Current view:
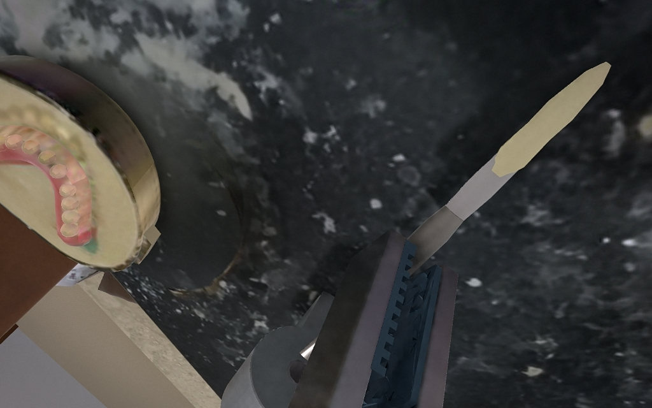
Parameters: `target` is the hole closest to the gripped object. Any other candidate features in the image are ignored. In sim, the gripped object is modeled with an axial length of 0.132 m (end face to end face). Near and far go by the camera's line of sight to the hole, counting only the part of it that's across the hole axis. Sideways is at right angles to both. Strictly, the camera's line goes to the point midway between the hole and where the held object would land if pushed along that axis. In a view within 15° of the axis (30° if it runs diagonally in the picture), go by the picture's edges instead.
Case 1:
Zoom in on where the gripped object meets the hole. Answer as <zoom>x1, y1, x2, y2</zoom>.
<zoom>220, 308, 320, 408</zoom>
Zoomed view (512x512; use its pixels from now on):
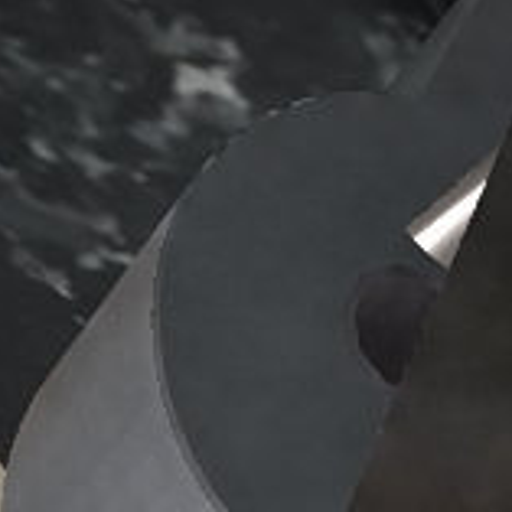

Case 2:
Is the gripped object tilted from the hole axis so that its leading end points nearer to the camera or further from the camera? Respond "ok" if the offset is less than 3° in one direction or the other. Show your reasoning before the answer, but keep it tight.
If it were straight, the gripped object would be seen about 35° from end-on
It's seen about 47° from end-on
Its back end leans 47 - 35 = 12° further from the camera, so its leading end points nearer to the camera
Answer: nearer

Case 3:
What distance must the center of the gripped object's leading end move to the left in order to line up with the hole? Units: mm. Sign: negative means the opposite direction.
-3.0

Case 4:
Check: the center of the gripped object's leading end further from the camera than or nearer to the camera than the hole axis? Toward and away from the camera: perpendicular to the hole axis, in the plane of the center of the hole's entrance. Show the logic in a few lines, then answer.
Leading end at (436, 252), hole at (411, 334)
Gap along the axis ≈ 22.5 mm
Pushed straight in, it lands at (322, 374)
Its miss has a component of 92.6 px nearer to the camera
Scale that way ≈ 10.94 px/mm
Offset = 92.6 / 10.94 = 8.5 mm
Answer: nearer

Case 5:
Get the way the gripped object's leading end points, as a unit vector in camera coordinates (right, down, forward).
[-0.57, 0.70, 0.43]
